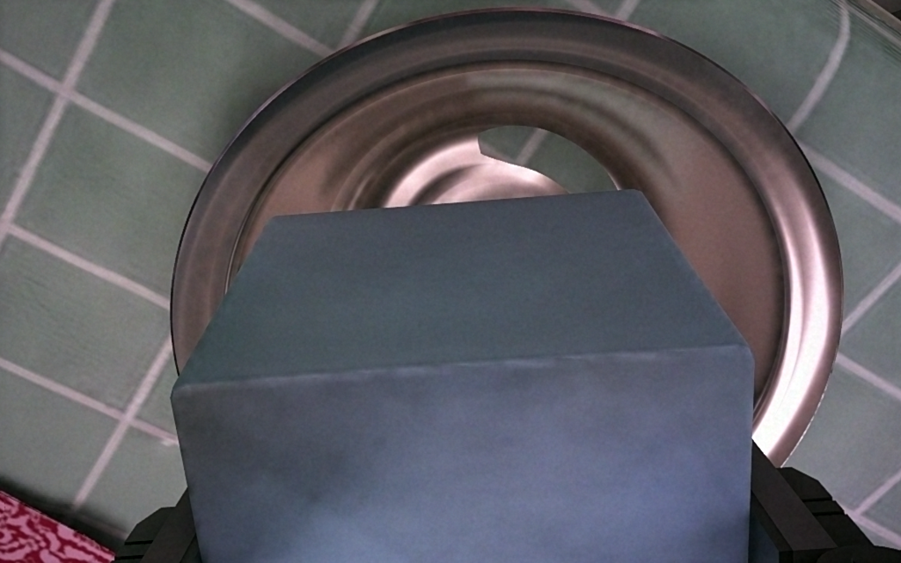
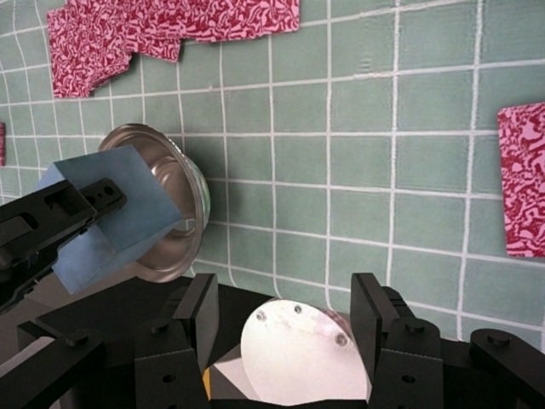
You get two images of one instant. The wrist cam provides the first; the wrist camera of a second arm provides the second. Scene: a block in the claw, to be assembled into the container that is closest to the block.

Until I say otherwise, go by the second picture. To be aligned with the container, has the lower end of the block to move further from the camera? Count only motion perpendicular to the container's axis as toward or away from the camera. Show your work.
The second picture: leading end at (136, 203), container at (141, 205)
The first picture: leading end at (468, 379), container at (509, 347)
Let g be the gap along the axis, d the offset away from the second picture's camera, and s the offset downward in the second picture
s ≈ -2.7 mm
In the second picture it looks 3.6 mm out along the axis: 0.77 g + 0.64 d = 3.6
In the first picture it looks -8.5 mm across the axis (right is positive): 0.89 d + 0.46 s = -8.5
Solving: g = 11.5 mm, d = -8.2 mm
Answer: yes
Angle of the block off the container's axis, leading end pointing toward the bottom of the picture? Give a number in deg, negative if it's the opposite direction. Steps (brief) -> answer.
Leading end at (136, 203)
20 mm back along its center line: (117, 210)
If it were straight, that would be at (115, 208)
The difference has a component of 2.9 px toward the bottom of the picture
At about 1.31 px/mm, that's 2.9 / 1.31 = 2.2 mm
Its tail end leans asin(2.2 / 20) = 6° that way, so its leading end points toward the top of the picture
Answer: -6
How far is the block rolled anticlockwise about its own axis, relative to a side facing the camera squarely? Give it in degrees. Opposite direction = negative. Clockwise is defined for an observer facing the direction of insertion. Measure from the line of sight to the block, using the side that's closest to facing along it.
18
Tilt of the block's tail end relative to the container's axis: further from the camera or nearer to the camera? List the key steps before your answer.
Leading end at (136, 203)
20 mm back along its center line: (117, 210)
If it were straight, that would be at (115, 208)
The difference has a component of 0.9 px nearer to the camera
At about 0.83 px/mm, that's 0.9 / 0.83 = 1.1 mm
Its tail end leans asin(1.1 / 20) = 3° that way, so its leading end points further from the camera
Answer: nearer
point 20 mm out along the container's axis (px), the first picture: (517, 404)
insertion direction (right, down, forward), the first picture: [-0.02, -0.46, 0.89]
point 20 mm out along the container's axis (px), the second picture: (122, 210)
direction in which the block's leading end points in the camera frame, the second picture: [0.45, -0.28, 0.85]
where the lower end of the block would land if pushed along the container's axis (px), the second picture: (147, 200)
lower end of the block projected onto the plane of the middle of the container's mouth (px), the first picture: (466, 347)
